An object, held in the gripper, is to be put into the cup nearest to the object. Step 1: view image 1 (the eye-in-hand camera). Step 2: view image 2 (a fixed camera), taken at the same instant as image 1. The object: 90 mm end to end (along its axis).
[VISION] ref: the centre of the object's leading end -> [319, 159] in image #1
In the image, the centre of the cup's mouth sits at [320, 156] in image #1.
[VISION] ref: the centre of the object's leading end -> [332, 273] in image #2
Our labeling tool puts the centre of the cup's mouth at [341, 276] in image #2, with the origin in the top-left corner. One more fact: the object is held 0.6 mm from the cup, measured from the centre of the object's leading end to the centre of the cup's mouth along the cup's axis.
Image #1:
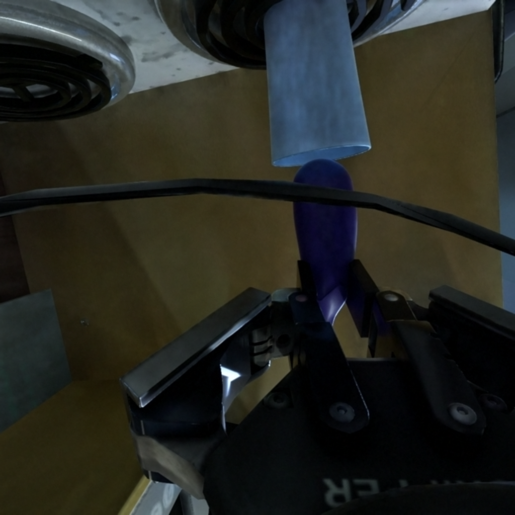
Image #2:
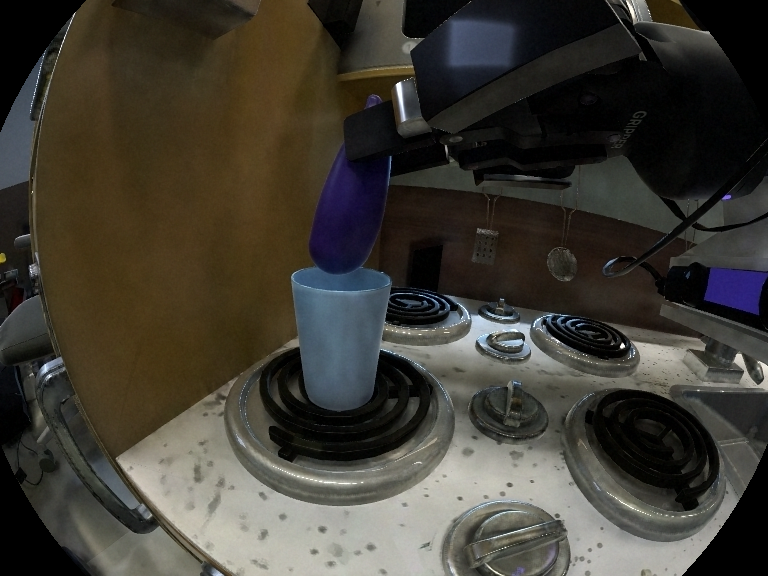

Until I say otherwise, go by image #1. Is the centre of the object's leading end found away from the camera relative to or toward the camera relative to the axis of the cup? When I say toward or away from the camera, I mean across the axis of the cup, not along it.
Away
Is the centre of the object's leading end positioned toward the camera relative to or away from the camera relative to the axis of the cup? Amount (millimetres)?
Away, 6 mm
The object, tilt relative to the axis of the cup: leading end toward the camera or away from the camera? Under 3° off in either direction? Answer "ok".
Away
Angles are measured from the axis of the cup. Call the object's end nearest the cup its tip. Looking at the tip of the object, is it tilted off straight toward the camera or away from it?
Away
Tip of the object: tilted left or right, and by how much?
Right by 2°
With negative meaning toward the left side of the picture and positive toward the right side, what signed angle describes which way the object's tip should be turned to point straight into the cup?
-2°
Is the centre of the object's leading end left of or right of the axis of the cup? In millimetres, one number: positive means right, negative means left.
-1
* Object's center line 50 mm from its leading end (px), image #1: [326, 256]
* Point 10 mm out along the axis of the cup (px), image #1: [322, 177]
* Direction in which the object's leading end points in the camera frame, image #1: [-0.07, -1.00, 0.06]
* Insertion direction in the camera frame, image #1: [-0.14, -0.98, -0.13]
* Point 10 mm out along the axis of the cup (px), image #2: [342, 255]
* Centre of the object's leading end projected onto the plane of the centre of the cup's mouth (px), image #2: [332, 274]
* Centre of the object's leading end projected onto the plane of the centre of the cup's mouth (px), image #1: [318, 158]
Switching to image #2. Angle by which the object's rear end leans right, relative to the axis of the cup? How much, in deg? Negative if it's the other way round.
11
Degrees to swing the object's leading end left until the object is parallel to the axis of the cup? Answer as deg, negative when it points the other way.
-11
